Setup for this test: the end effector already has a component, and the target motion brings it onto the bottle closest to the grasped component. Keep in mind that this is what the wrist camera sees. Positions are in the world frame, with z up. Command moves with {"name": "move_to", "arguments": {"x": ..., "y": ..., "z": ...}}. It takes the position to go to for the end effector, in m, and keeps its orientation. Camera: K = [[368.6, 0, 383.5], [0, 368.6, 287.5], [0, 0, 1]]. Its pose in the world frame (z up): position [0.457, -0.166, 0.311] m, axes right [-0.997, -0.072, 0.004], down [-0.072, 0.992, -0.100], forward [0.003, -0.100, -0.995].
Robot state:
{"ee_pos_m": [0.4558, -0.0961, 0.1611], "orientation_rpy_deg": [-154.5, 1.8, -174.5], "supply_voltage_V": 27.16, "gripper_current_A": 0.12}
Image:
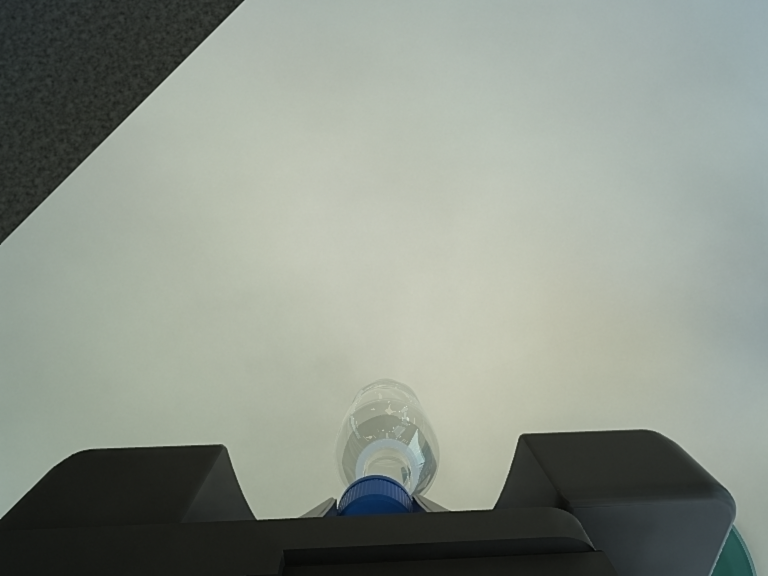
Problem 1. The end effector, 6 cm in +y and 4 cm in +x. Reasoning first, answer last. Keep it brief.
Now at [0.4558, -0.0961, 0.1611]
Move by [0.0400, 0.0600, 0.0000]
x: 0.4558 + 0.0400 = 0.4958
y: -0.0961 + 0.0600 = -0.0361
z: 0.1611 + 0.0000 = 0.1611
=> {"name": "move_to", "arguments": {"x": 0.4958, "y": -0.0361, "z": 0.1611}}
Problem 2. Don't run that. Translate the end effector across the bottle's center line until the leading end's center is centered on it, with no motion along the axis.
{"name": "move_to", "arguments": {"x": 0.4508, "y": -0.0967, "z": 0.1611}}
